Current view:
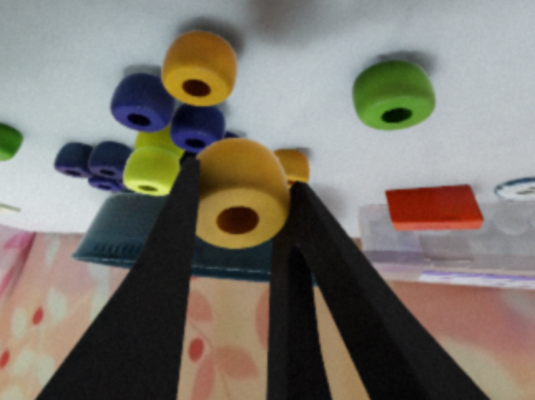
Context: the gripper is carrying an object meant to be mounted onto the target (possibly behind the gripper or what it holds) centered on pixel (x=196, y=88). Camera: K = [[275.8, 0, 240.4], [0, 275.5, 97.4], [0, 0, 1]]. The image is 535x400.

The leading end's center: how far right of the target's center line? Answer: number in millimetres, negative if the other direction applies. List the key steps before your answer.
Leading end at [235, 168], target at [196, 88]
Gap along the axis ≈ 28.7 mm
Pushed straight on, it lands at [243, 93]
Its miss has a component of 47.0 px right
Scale that way ≈ 2.72 px/mm
Offset = 47.0 / 2.72 = 17.3 mm
=> 17.3

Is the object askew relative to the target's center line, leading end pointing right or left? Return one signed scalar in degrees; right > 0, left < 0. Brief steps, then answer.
Leading end at [235, 168]
10 mm back along its center line: [236, 194]
If it were straight, that would be at [232, 201]
The difference has a component of 2.0 px right
At about 3.52 px/mm, that's 2.0 / 3.52 = 0.6 mm
Its rear end leans asin(0.6 / 10) = 3° that way, so its leading end points left
=> -3

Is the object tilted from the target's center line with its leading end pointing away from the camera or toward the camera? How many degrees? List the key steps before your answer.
If it were straight, the object would be seen about 69° from end-on
It's seen about 44° from end-on
Its rear end leans 69 - 44 = 25° toward the camera, so its leading end points away from the camera
=> away, 25°
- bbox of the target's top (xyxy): [161, 65, 230, 107]
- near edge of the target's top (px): [197, 66]
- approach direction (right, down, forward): [0.08, -0.81, 0.58]
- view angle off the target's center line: 54°
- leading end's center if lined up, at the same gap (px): [179, 162]
